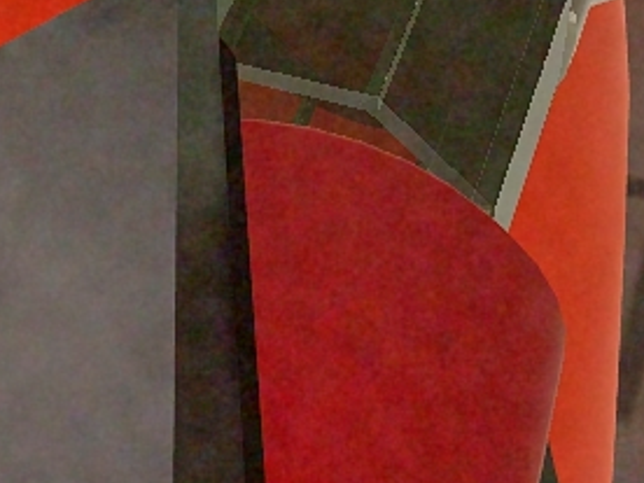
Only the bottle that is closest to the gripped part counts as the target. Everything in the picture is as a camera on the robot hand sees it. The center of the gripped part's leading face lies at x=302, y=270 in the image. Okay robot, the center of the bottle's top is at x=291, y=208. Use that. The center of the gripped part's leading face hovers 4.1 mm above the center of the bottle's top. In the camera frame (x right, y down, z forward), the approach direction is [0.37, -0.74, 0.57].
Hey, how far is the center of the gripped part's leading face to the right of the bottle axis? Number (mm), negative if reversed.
2
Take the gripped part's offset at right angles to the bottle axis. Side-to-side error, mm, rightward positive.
2 mm
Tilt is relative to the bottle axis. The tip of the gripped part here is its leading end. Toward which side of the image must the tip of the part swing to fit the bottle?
Right
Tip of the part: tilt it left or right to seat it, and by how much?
Right by 5°
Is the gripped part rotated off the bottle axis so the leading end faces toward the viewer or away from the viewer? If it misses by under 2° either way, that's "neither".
neither
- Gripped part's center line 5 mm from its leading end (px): x=281, y=340
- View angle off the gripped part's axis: 57°
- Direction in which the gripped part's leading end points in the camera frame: [0.29, -0.77, 0.57]
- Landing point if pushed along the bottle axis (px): x=323, y=218
